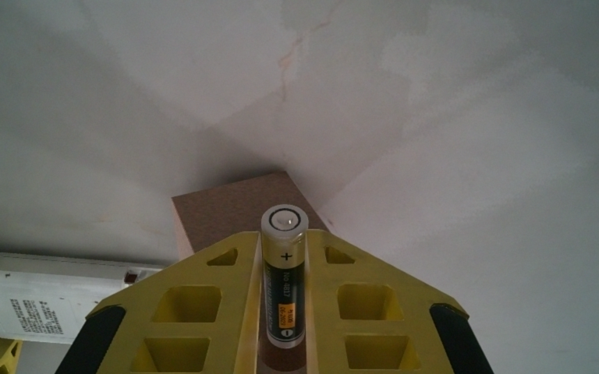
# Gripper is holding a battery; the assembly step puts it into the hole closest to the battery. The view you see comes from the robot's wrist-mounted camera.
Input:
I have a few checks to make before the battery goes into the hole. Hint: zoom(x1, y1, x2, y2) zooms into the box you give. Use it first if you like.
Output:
zoom(220, 174, 420, 374)
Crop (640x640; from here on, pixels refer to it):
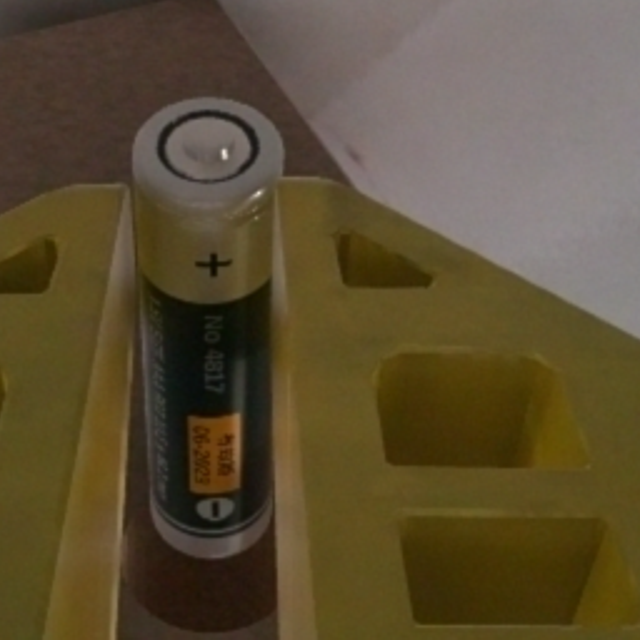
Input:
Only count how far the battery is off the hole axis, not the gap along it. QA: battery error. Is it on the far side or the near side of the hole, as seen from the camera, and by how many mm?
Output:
Near side, 2.0 mm
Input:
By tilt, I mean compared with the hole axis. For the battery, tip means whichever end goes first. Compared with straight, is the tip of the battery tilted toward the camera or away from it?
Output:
The tip is tilted 4° away from the camera.
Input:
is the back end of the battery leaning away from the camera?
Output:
no
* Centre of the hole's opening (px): (210, 553)
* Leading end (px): (211, 509)
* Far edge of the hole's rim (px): (213, 480)
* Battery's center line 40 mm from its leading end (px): (208, 182)
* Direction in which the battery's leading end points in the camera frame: [-0.01, 0.75, 0.66]
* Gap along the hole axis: 8.9 mm
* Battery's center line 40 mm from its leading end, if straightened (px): (224, 154)
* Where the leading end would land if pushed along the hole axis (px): (209, 572)
